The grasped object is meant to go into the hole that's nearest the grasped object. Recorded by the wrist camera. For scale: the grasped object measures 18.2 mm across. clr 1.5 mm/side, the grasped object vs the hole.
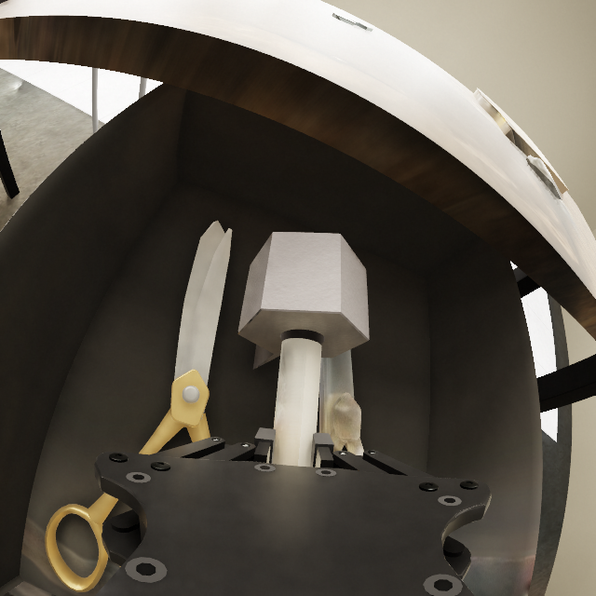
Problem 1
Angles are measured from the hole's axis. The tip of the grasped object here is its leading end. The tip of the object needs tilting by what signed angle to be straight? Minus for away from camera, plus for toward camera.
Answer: -4°
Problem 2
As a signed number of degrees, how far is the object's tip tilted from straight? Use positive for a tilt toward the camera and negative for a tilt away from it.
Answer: +4°
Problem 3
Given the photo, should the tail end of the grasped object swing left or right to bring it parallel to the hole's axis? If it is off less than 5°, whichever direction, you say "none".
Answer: none
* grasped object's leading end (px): [301, 344]
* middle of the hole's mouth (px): [302, 338]
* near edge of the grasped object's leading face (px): [302, 338]
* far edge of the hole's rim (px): [302, 346]
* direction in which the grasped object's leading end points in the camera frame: [0.08, -0.90, 0.44]
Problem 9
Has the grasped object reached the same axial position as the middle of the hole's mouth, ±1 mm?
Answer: no
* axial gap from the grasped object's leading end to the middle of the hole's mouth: 4.0 mm
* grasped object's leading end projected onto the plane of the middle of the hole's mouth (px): [302, 336]
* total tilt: 4°
